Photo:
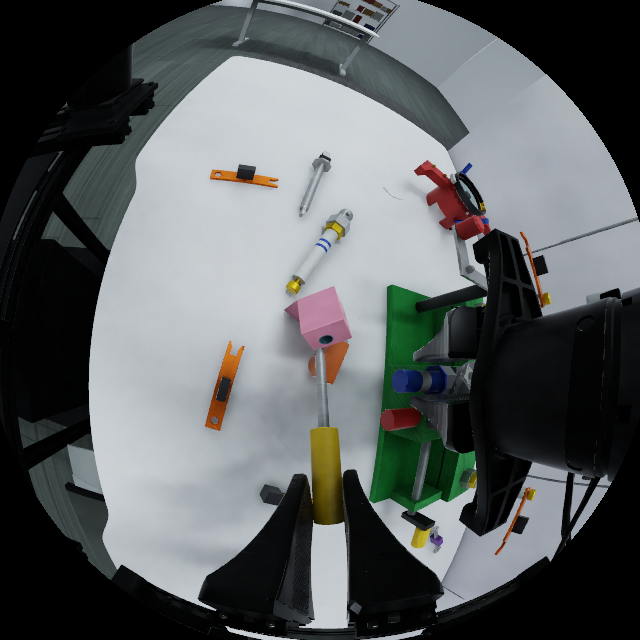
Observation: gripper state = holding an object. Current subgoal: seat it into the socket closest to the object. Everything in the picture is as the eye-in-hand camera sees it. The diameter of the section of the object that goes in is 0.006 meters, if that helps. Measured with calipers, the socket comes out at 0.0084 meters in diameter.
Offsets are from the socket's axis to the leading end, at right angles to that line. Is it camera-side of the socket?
Yes.
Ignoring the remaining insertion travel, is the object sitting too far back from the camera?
No.
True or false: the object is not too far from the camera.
True
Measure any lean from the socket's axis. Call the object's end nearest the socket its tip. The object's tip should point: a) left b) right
a
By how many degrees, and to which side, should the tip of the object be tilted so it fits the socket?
6° to the left
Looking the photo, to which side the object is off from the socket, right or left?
Left
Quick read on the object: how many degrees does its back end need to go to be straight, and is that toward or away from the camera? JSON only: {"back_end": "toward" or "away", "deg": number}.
{"back_end": "toward", "deg": 3}
